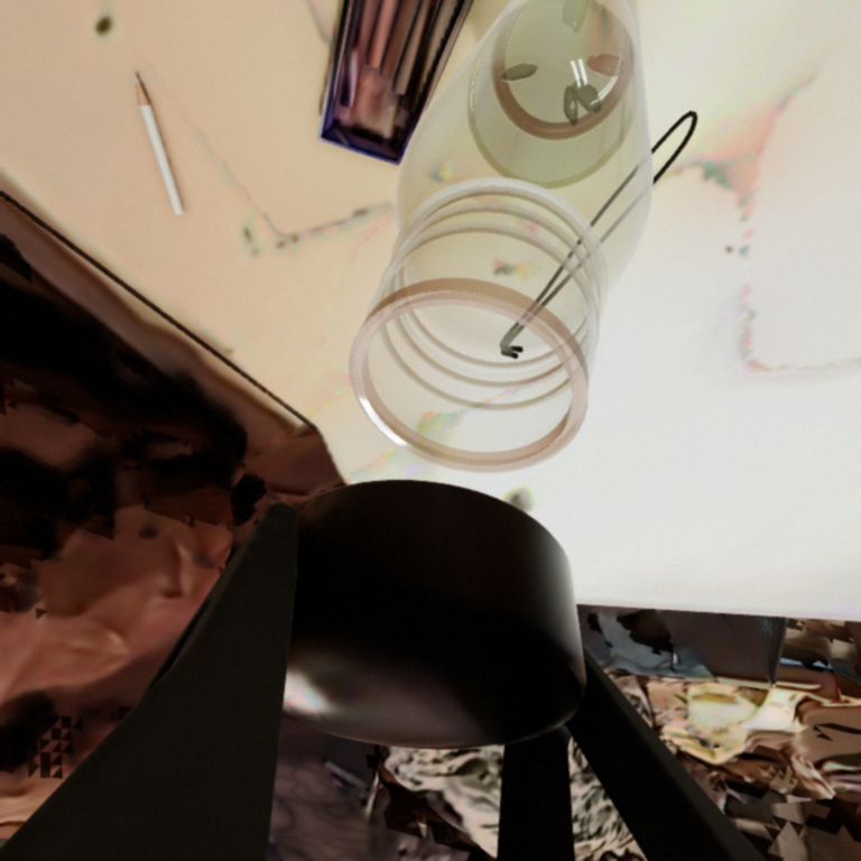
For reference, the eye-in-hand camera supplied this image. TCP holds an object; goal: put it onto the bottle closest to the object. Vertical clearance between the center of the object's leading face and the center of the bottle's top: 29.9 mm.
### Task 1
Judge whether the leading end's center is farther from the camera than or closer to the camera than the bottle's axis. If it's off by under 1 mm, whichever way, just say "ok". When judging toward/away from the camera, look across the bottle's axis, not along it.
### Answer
Farther

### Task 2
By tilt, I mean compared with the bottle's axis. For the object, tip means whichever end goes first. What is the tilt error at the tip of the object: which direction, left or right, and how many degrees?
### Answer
Left, 9°

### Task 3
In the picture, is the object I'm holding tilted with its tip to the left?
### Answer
Yes

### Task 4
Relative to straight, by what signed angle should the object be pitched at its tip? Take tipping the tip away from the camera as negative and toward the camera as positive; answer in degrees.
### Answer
+6°

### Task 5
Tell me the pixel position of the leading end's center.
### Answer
(417, 577)

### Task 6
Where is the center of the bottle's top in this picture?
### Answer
(462, 398)

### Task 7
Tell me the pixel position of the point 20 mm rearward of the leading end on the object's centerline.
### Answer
(405, 694)

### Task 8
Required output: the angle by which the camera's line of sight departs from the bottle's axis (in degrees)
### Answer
45°

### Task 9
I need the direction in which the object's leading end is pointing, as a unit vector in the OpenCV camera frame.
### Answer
[0.07, -0.68, 0.73]

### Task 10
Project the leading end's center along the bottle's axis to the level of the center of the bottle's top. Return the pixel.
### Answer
(452, 453)

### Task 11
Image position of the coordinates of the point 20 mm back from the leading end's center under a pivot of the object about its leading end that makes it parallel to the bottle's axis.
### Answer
(384, 694)
